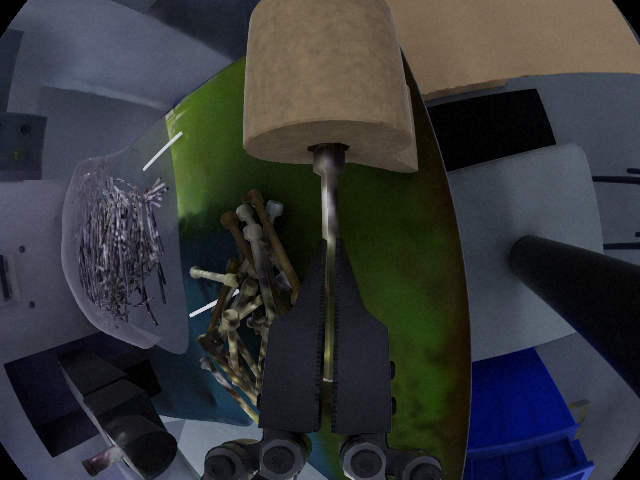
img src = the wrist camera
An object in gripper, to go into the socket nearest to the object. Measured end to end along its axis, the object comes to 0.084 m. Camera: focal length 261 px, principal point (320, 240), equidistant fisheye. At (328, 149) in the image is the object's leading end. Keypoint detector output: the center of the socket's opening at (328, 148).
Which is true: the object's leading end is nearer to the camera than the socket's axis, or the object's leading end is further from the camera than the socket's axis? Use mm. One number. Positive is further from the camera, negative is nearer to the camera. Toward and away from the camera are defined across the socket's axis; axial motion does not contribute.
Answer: +0.3
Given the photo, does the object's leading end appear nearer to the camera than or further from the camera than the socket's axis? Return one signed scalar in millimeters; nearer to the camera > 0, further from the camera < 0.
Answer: -0.3
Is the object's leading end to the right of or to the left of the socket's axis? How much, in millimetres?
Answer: 0.0 mm
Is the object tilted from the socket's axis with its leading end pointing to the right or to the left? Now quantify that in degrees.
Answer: right, 1°
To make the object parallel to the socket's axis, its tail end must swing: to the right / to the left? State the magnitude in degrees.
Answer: right, 1°
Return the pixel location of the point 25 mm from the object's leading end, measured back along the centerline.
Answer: (330, 224)
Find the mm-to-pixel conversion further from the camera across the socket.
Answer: 0.7
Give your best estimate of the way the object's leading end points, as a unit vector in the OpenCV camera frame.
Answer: [-0.02, -1.00, -0.09]
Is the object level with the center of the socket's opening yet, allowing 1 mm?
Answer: yes
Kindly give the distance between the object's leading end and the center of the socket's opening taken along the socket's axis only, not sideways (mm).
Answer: 0.4 mm
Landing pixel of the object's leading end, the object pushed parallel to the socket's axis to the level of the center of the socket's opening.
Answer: (328, 148)
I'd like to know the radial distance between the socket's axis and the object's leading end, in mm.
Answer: 0.3 mm
